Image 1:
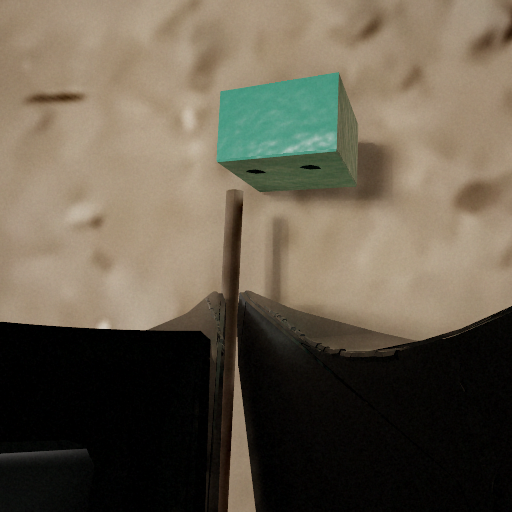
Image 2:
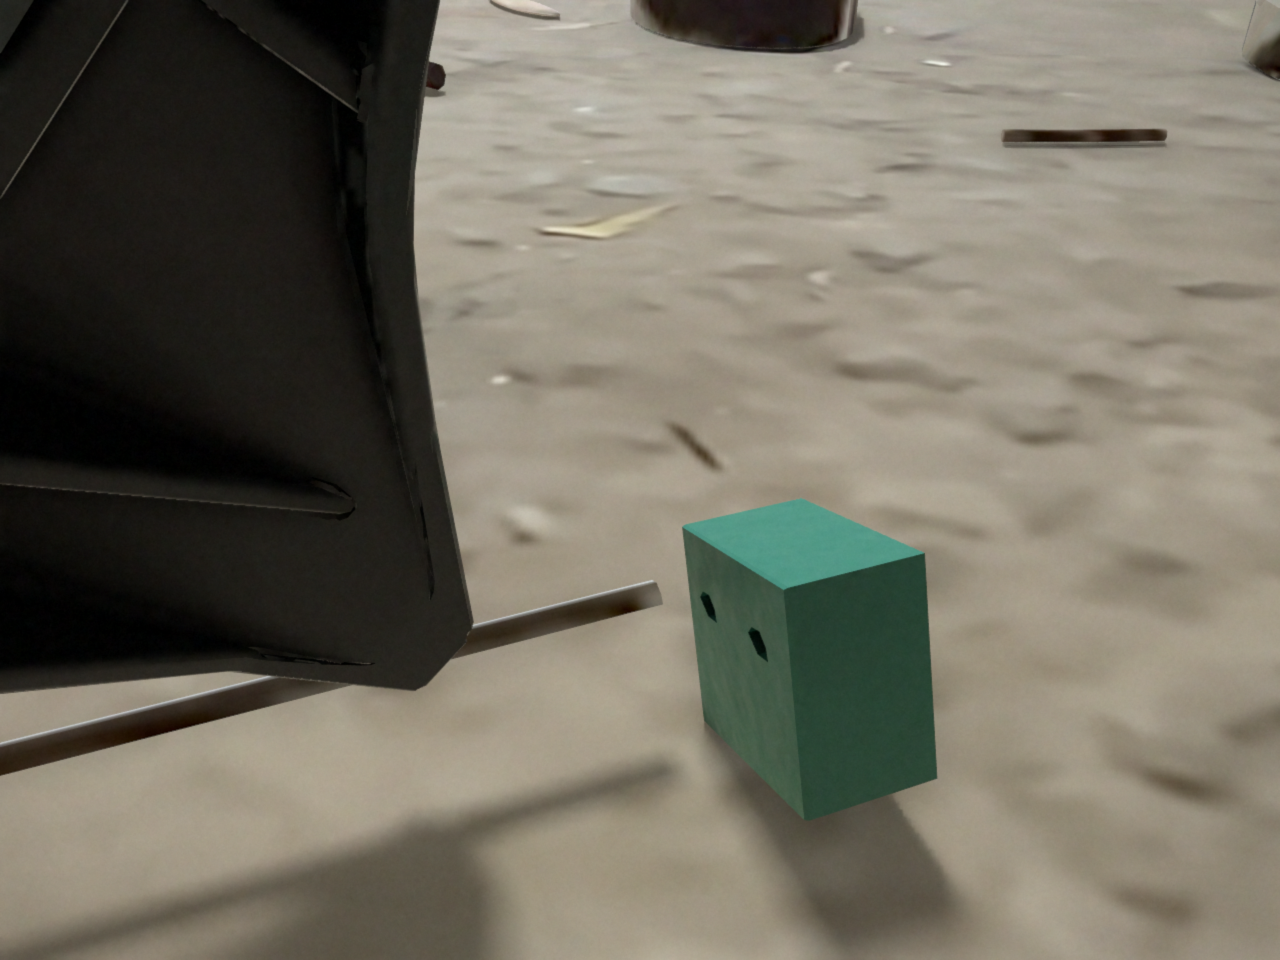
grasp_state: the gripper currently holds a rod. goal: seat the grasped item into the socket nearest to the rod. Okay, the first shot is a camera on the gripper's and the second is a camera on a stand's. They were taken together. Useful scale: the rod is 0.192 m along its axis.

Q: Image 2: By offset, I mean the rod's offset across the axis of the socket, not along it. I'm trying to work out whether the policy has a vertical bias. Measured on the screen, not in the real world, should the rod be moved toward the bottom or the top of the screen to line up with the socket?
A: Bottom
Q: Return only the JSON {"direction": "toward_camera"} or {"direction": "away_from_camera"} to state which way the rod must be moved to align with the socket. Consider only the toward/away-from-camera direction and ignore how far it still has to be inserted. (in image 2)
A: {"direction": "toward_camera"}
